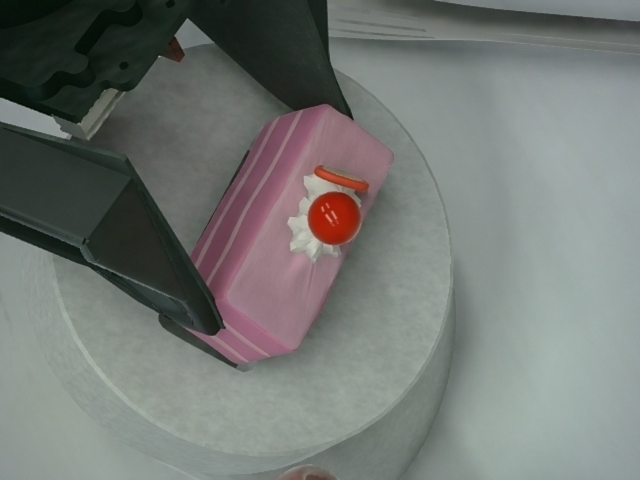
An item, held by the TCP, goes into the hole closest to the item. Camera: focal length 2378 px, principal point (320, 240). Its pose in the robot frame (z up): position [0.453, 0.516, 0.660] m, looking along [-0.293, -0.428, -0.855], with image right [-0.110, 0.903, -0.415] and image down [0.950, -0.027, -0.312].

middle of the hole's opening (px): (256, 244)
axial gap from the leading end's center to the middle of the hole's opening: 4.1 mm
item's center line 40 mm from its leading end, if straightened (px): (299, 201)
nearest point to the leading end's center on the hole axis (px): (261, 240)
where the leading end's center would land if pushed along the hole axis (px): (248, 242)
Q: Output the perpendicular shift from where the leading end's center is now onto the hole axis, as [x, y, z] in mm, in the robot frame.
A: [0.1, 1.7, -1.7]
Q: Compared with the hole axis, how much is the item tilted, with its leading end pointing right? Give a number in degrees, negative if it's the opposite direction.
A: -11
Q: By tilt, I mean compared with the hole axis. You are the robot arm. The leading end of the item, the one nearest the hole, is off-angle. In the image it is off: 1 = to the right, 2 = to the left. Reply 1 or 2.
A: 2
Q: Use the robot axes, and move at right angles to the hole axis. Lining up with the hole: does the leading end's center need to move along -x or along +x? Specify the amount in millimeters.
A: +x, 0.1 mm
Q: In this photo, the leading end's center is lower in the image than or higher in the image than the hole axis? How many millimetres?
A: higher, 0.3 mm
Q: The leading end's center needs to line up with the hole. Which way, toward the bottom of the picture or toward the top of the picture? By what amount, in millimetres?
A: down, 0.3 mm
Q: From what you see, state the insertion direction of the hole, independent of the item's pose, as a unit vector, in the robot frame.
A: [0.00, -0.70, -0.72]
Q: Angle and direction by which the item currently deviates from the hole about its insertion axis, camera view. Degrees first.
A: 2° clockwise
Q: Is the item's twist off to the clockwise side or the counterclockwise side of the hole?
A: clockwise
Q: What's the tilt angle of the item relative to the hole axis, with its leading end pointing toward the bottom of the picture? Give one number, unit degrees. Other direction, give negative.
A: -3
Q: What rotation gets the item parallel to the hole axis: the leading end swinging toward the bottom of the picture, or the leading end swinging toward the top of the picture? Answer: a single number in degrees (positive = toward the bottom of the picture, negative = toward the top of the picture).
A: 3
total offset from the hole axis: 2.4 mm
